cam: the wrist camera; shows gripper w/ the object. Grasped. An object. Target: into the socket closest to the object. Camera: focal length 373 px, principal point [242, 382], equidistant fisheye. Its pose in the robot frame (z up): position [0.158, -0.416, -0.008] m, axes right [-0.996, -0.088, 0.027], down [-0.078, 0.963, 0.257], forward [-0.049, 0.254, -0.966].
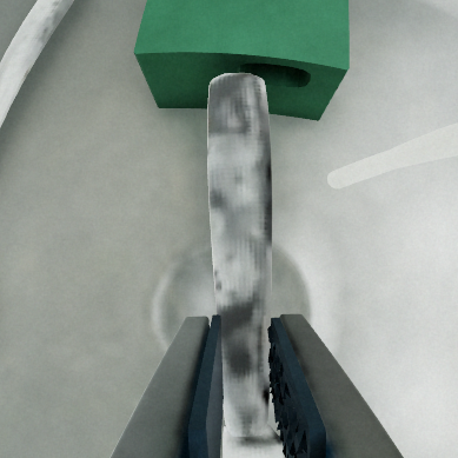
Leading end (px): [237, 76]
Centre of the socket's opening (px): [273, 75]
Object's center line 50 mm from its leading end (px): [241, 239]
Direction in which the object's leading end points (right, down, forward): [-0.02, -0.98, -0.19]
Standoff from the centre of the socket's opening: 3.1 mm
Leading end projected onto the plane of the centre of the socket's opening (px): [238, 68]
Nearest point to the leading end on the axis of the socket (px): [273, 83]

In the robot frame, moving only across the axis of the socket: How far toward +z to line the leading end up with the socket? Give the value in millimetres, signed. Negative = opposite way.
-2.1

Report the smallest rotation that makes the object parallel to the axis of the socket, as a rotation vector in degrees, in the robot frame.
[-4, 0, -6]

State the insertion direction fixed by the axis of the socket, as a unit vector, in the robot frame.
[0.00, -1.00, 0.00]

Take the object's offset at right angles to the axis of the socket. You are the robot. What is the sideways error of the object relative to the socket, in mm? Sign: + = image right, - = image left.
-10.3 mm

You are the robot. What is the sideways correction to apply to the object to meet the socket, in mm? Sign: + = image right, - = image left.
+10.3 mm

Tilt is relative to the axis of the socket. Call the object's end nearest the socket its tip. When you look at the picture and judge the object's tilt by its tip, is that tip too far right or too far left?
The tip is too far left.

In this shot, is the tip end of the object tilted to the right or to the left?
It's tilted to the left.

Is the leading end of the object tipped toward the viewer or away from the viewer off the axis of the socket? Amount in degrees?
Away, 4°

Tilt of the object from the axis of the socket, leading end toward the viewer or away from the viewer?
Away

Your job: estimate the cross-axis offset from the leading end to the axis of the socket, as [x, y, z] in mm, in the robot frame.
[-10.3, 0.0, -2.1]

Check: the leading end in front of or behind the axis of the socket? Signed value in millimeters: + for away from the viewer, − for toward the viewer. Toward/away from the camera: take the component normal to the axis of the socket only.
-2.2
